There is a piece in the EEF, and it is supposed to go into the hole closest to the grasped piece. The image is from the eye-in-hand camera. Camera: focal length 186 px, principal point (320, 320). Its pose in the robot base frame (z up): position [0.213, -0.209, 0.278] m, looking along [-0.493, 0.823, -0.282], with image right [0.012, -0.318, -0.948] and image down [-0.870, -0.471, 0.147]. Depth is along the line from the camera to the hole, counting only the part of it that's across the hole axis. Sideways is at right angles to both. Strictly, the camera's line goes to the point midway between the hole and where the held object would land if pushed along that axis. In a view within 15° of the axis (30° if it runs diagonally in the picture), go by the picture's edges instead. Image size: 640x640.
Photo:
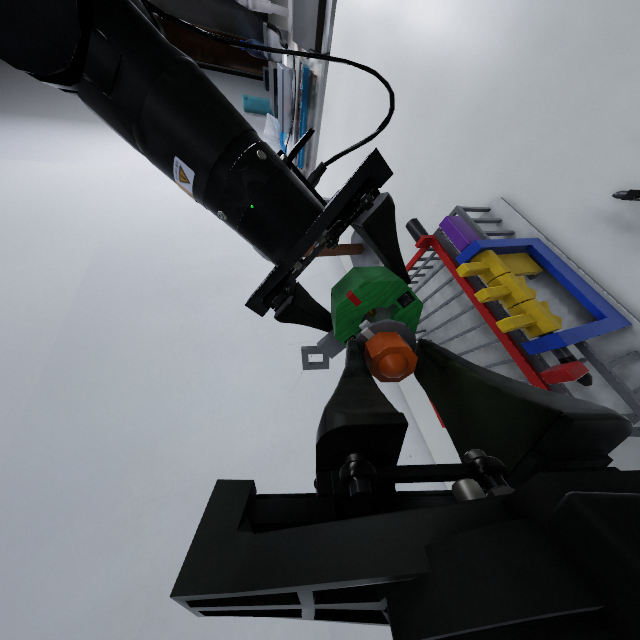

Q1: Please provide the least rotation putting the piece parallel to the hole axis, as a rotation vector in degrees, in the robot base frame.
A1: [3, -1, -3]

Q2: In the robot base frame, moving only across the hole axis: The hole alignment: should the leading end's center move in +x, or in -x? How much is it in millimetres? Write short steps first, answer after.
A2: Move right ≈ 5.3 mm, along [0.55, -0.23, -0.80]
Move away from the camera ≈ -1.5 mm, along [-0.83, -0.15, -0.53]
x: 5.3 × 0.55 + -1.5 × -0.83 = 4.2 mm
Answer: 4.2 mm +x

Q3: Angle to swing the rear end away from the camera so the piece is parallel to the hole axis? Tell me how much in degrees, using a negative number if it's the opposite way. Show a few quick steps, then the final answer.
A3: Leading end at (377, 336)
30 mm back along its center line: (392, 363)
If it were straight, that would be at (393, 365)
The difference has a component of 2.7 px toward the camera
At about 1.23 px/mm, that's 2.7 / 1.23 = 2.2 mm
Its rear end leans asin(2.2 / 30) = 4° that way, so its leading end points away from the camera
Answer: +4

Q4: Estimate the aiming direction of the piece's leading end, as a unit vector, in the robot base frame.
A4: [-0.06, 0.95, -0.32]

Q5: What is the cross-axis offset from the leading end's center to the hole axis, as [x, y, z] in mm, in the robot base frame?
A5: [4.1, -1.0, -3.4]

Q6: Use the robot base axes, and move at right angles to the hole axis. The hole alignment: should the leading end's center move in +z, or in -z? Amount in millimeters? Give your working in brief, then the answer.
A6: Move right ≈ 5.3 mm, along [0.55, -0.23, -0.80]
Move away from the camera ≈ -1.5 mm, along [-0.83, -0.15, -0.53]
z: 5.3 × -0.8 + -1.5 × -0.53 = -3.4 mm
Answer: 3.4 mm -z

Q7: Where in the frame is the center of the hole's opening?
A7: (377, 321)

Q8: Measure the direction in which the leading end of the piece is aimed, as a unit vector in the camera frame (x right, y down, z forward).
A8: [0.00, -0.44, 0.90]

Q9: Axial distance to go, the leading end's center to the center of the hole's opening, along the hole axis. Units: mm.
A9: 14.0 mm

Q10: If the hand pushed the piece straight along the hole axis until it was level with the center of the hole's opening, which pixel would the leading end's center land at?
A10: (372, 326)
